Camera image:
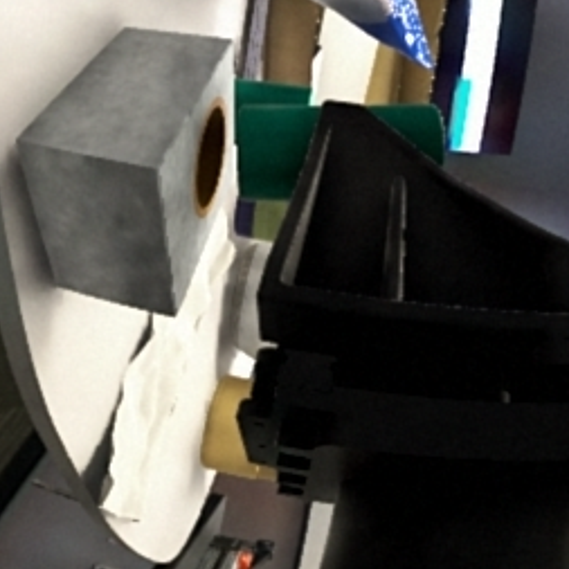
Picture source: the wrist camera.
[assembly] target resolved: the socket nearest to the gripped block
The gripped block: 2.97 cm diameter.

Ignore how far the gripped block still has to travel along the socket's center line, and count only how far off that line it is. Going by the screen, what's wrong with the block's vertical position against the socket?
It's high

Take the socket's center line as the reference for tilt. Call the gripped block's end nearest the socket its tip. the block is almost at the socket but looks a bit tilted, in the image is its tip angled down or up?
its tip is angled down.

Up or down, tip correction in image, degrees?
Up 8°

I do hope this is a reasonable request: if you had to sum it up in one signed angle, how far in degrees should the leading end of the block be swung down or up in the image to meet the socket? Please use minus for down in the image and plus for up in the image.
+8°

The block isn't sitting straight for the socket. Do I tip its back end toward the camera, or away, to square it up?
Toward

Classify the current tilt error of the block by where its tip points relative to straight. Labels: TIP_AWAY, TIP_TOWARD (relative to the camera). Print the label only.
TIP_TOWARD

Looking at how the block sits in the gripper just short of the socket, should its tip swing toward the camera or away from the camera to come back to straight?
Its tip should swing 5° away from the camera.
